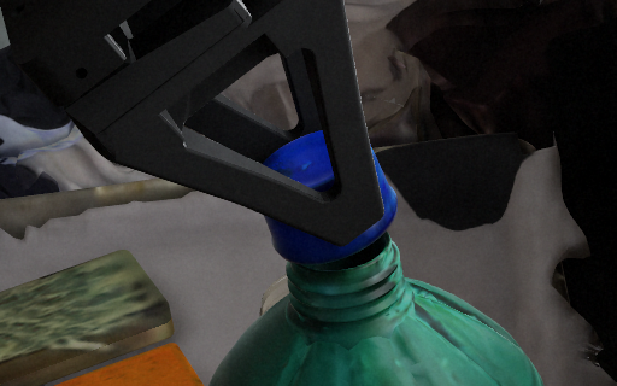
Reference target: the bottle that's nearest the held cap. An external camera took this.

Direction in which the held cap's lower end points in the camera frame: [0.35, 0.80, 0.49]
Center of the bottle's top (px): [339, 244]
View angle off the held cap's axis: 59°
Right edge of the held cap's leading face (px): [398, 202]
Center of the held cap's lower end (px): [336, 224]
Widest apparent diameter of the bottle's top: 104 px
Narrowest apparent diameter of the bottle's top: 53 px
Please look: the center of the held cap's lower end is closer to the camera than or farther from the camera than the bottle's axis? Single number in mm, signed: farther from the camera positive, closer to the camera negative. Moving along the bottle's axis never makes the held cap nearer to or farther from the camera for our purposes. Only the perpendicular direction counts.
+0.4
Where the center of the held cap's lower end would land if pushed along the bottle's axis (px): [339, 244]
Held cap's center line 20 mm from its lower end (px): [310, 162]
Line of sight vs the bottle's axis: 59°
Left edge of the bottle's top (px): [288, 252]
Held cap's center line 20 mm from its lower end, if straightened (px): [325, 158]
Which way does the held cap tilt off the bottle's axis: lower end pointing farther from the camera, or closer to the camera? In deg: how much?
Farther, 1°
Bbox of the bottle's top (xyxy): [288, 217, 391, 273]
